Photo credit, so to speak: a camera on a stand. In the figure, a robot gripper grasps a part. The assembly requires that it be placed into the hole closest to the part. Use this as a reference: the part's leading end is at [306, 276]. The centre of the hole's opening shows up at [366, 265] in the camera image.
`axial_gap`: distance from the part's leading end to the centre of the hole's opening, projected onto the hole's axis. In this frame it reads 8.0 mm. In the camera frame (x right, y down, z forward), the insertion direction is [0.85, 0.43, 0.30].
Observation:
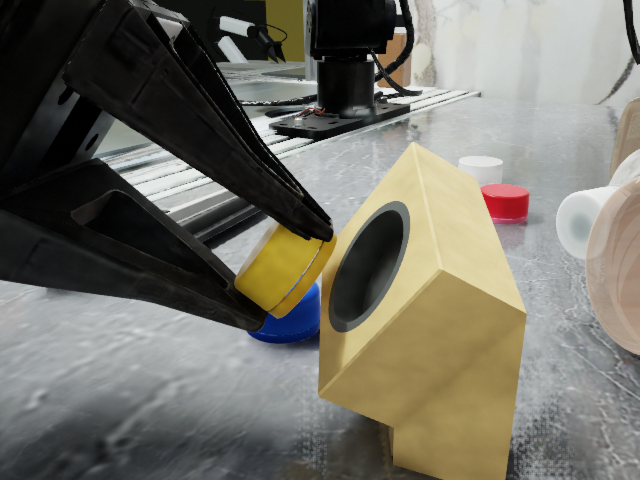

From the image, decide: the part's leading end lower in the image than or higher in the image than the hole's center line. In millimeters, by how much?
Lower, 10.2 mm
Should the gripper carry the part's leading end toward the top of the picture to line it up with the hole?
Yes
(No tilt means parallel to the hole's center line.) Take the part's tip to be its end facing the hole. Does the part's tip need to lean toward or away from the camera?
It needs to lean away from the camera.
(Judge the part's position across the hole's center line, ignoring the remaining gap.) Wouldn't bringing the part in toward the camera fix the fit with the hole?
Yes
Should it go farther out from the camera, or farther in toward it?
Farther in toward the camera, 18.5 mm.
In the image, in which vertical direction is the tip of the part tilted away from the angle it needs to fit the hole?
Down
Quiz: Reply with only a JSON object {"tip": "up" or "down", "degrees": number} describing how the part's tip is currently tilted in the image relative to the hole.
{"tip": "down", "degrees": 10}
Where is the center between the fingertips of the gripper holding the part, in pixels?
[294, 267]
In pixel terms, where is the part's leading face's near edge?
[315, 281]
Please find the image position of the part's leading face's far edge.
[299, 272]
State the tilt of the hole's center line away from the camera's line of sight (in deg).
67°
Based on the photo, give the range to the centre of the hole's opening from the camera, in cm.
15.6 cm
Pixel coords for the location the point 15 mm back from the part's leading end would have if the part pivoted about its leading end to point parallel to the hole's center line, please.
[262, 255]
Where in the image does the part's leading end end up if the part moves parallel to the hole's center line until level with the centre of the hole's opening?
[329, 287]
